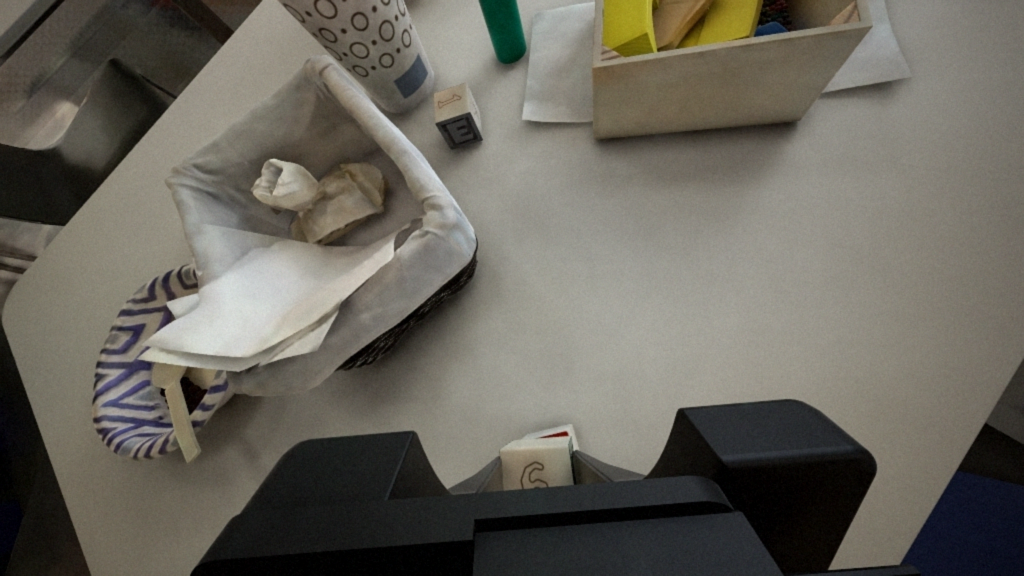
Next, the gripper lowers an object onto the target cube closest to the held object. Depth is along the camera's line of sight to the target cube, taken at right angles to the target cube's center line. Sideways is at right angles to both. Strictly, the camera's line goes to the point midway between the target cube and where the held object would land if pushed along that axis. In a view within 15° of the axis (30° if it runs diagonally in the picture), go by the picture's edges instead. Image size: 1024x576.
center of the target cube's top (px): (548, 467)
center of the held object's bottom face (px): (546, 470)
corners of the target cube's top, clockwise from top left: (514, 443), (567, 430), (585, 493), (528, 505)
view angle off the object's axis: 13.5°
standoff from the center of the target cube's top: 8.0 mm
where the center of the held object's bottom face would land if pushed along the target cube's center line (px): (548, 466)
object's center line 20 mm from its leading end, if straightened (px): (539, 481)

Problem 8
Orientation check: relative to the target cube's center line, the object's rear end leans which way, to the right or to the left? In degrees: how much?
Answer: 0.8° right

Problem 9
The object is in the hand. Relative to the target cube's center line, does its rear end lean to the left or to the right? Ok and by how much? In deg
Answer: 0.8° right

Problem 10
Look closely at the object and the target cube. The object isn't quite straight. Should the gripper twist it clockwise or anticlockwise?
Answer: anticlockwise

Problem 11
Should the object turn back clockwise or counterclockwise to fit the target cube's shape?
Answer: counterclockwise

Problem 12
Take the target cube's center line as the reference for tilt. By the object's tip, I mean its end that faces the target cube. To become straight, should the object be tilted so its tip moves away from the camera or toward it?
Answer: It should be tilted so its tip moves toward the camera.
